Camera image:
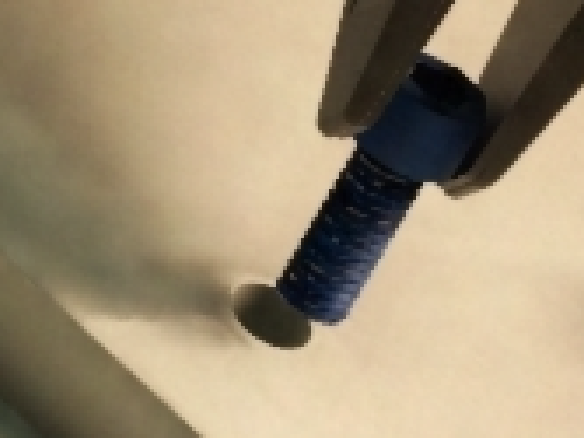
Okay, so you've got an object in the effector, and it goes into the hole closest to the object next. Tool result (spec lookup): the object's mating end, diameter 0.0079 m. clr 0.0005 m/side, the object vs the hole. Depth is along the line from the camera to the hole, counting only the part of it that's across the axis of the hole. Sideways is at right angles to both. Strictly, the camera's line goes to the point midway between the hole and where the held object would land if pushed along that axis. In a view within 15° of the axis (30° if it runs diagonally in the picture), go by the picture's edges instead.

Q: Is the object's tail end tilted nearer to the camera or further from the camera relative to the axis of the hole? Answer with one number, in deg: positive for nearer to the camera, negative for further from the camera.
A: -10

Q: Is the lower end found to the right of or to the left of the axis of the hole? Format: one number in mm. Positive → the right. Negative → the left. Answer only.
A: 2.4

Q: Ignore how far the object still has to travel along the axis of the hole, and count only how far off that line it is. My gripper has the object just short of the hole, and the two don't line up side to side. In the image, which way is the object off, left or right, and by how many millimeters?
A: Right, 2.4 mm
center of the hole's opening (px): (271, 315)
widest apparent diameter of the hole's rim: 89 px
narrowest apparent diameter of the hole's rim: 52 px
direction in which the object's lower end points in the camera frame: [-0.44, 0.77, 0.46]
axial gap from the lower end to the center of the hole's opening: 3.3 mm
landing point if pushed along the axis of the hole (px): (294, 324)
